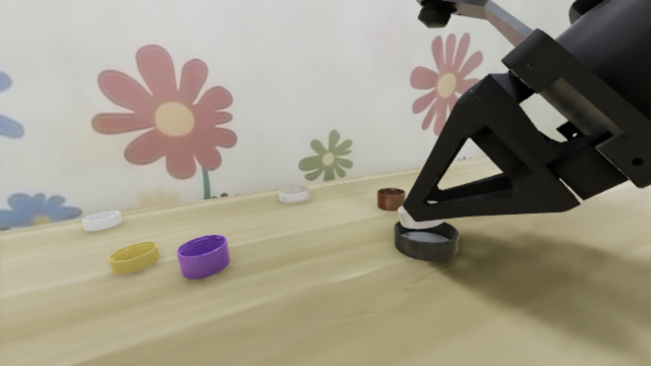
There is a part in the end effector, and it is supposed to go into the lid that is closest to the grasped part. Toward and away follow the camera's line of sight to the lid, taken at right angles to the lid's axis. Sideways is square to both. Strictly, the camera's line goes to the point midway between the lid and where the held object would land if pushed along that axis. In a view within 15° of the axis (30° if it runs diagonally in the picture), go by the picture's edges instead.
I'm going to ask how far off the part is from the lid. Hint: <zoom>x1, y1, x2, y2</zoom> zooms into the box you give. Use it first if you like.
<zoom>360, 170, 490, 300</zoom>
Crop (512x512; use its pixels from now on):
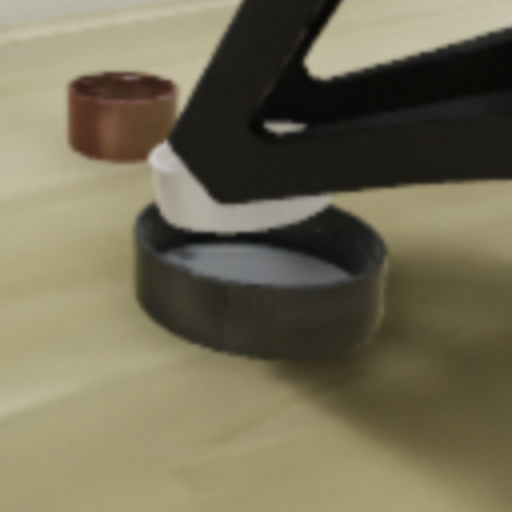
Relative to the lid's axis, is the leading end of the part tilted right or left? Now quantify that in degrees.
11° right
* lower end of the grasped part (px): (243, 203)
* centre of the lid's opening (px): (254, 232)
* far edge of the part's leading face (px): (245, 176)
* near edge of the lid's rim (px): (253, 284)
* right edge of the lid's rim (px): (380, 244)
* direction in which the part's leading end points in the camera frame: [0.23, 0.96, 0.14]
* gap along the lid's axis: 0.0054 m
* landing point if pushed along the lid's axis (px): (242, 230)
